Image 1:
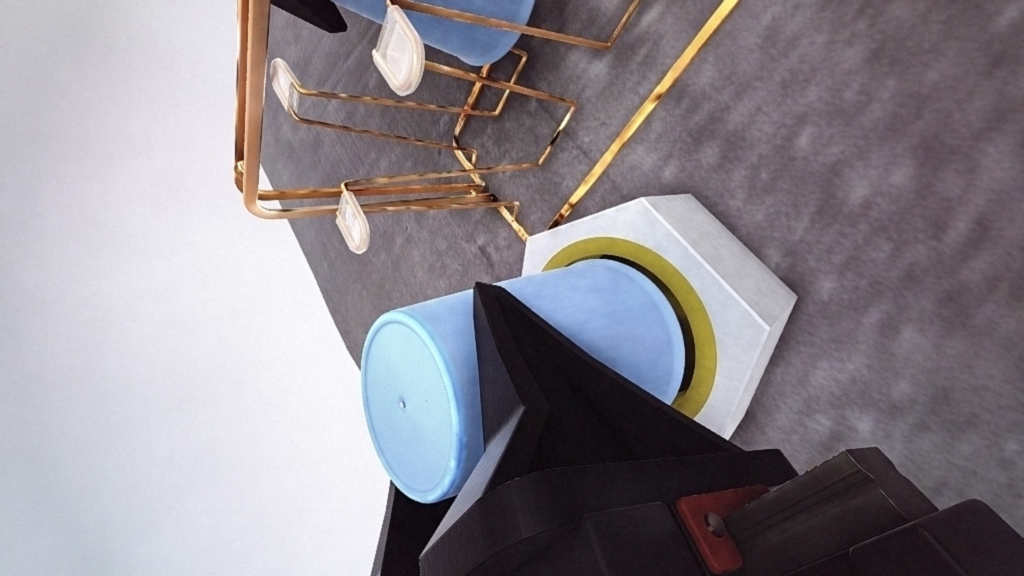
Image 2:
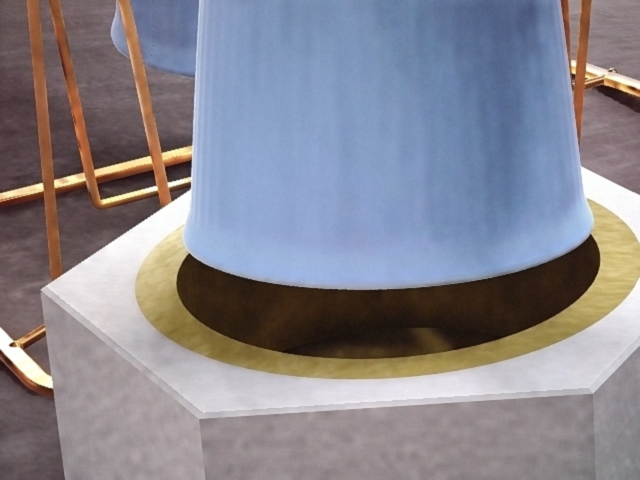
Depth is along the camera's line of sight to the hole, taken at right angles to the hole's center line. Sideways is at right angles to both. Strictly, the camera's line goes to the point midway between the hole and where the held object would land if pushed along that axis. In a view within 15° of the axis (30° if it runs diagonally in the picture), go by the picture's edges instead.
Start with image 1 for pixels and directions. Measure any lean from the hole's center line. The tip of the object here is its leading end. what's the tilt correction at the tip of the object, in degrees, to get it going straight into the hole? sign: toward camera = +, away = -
+4°
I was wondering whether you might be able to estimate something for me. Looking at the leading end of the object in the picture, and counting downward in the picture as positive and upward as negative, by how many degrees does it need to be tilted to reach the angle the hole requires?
-6°
